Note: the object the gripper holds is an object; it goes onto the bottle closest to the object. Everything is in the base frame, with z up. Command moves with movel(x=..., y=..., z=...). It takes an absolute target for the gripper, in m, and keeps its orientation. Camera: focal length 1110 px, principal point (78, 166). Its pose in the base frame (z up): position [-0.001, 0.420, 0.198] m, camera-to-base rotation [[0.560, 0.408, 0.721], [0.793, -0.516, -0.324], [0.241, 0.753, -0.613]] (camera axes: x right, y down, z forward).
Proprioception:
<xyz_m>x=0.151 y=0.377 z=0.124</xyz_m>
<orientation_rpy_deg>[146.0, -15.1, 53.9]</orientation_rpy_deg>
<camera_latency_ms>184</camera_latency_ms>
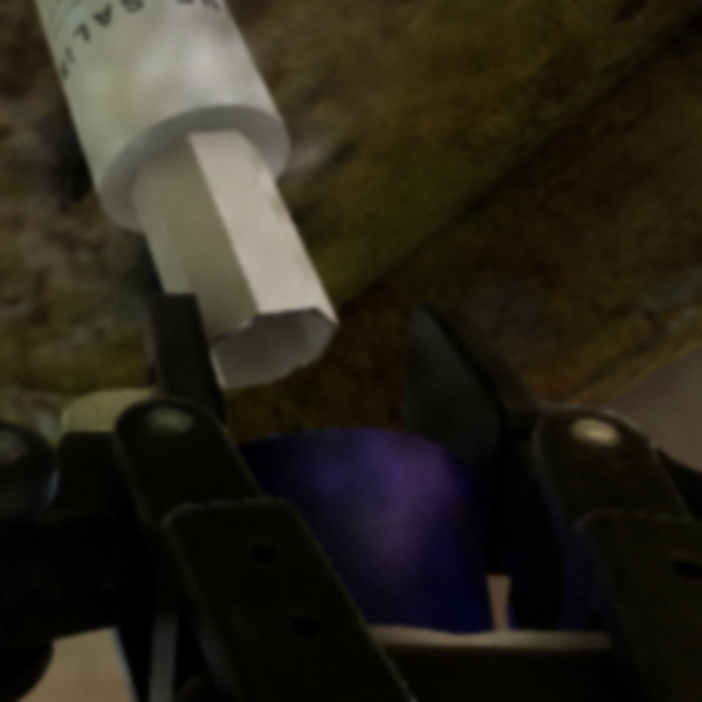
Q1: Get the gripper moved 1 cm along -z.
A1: movel(x=0.151, y=0.377, z=0.114)
